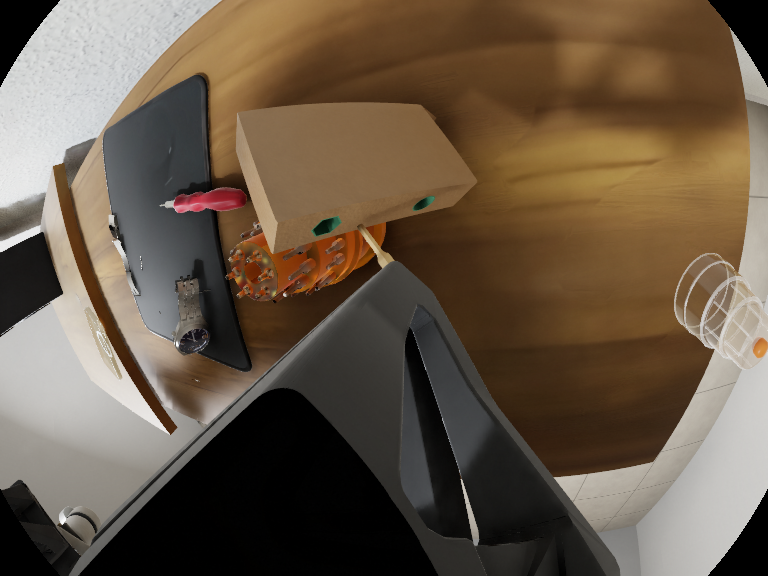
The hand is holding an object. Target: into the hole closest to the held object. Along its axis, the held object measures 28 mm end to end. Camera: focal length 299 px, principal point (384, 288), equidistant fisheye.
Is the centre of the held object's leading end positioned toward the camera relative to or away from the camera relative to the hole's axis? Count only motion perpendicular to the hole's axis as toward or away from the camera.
Away
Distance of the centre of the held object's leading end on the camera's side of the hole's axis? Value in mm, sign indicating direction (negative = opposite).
-7
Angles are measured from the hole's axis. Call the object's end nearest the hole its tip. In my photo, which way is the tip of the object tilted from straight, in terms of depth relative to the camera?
Toward the camera
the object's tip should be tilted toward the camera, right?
no
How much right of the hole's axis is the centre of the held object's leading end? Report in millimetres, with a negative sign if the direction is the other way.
+7
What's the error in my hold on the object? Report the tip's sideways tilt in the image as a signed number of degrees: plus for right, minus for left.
-9°
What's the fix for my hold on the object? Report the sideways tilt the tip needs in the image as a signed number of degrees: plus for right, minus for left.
9°
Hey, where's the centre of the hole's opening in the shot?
(326, 226)
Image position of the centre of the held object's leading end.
(358, 224)
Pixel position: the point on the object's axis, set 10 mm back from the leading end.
(381, 255)
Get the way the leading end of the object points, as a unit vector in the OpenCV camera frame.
[-0.59, -0.81, 0.00]
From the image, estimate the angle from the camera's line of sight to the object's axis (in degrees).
77°
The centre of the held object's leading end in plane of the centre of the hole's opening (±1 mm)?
Yes
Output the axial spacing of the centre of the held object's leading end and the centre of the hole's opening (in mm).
1 mm
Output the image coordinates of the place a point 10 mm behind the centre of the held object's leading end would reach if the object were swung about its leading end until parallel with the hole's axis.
(375, 257)
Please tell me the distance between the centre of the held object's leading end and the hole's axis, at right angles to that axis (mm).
10 mm
